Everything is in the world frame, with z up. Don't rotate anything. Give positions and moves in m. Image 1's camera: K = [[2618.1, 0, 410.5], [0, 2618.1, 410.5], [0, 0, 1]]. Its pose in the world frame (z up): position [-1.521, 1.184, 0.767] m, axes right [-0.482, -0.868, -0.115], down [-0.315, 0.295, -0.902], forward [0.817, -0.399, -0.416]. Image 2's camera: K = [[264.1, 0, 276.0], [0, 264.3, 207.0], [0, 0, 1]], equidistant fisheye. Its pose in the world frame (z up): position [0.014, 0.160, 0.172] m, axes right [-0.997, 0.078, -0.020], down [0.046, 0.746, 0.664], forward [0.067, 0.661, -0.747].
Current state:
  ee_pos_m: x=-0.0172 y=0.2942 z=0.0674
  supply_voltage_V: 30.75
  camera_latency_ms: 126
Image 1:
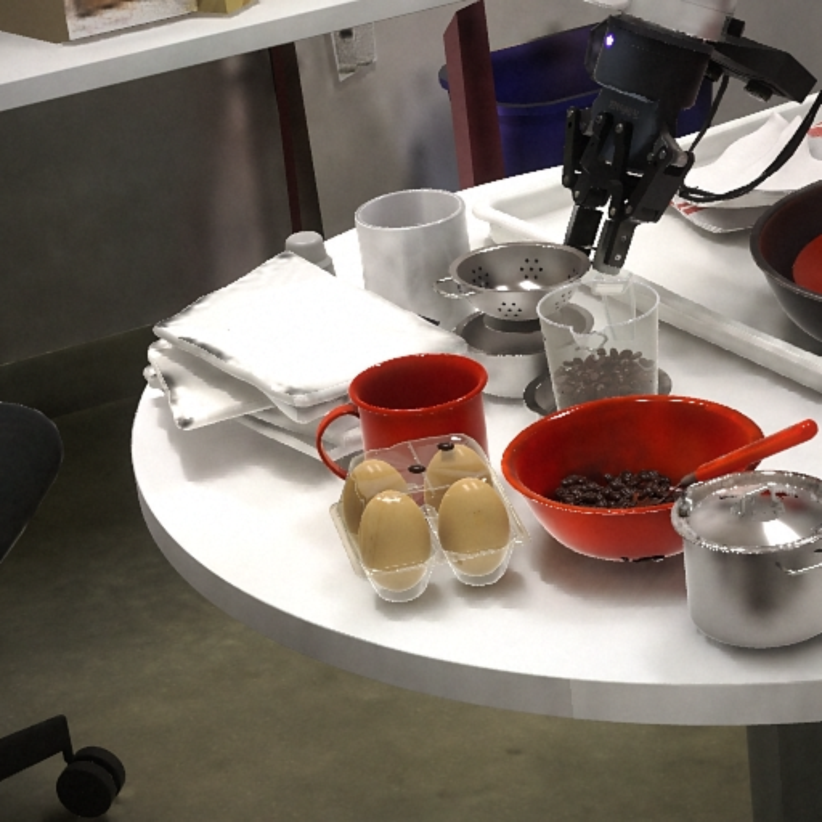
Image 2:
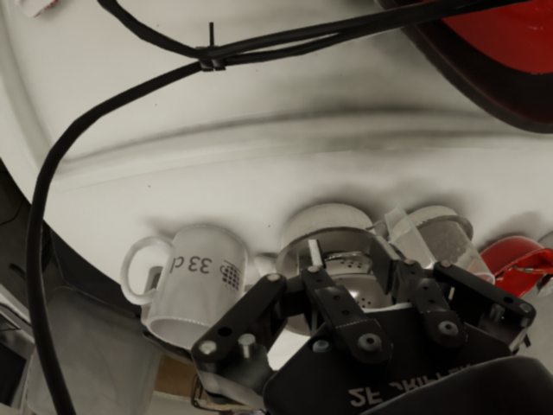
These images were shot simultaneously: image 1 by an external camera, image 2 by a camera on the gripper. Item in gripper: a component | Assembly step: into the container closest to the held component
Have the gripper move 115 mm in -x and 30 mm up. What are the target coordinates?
x=-0.1322 y=0.2942 z=0.0974
